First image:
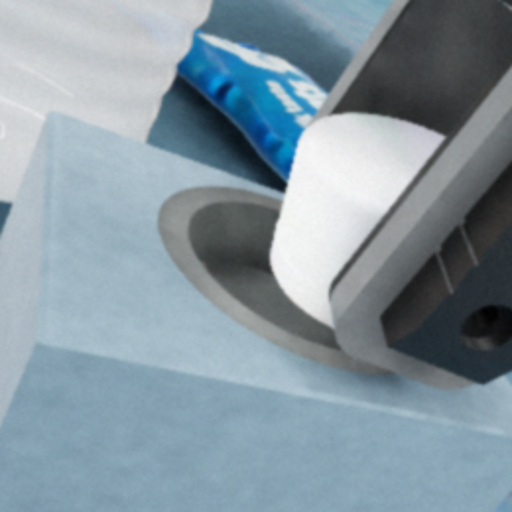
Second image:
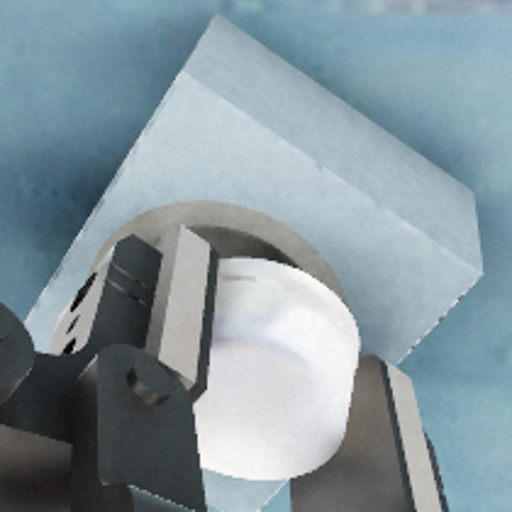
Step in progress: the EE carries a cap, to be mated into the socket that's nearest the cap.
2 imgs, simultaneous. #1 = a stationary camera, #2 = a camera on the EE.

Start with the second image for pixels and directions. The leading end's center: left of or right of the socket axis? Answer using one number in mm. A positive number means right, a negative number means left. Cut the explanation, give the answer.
7

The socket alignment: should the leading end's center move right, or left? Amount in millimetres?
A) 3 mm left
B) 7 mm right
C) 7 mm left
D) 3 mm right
C

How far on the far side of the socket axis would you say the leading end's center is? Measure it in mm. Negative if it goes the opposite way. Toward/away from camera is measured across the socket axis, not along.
-5

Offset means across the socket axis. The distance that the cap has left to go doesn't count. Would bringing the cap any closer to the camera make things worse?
Yes

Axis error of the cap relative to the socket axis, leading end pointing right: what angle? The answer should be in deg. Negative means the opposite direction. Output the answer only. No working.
1

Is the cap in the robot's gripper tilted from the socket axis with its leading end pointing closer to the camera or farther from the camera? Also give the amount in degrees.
Closer, 12°

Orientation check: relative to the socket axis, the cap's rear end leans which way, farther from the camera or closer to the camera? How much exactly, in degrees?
Farther, 12°
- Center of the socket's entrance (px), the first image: (305, 272)
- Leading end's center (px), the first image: (371, 279)
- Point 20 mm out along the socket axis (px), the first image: (371, 156)
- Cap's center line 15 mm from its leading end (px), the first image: (406, 191)
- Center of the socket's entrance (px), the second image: (216, 323)
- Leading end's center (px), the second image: (263, 327)
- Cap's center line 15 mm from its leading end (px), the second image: (244, 399)
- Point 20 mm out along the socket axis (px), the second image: (194, 397)
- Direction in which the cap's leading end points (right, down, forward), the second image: [0.18, -0.71, 0.69]
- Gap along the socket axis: 5 mm
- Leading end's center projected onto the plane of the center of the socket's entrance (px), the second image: (267, 311)
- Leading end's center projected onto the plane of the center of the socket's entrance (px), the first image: (355, 305)
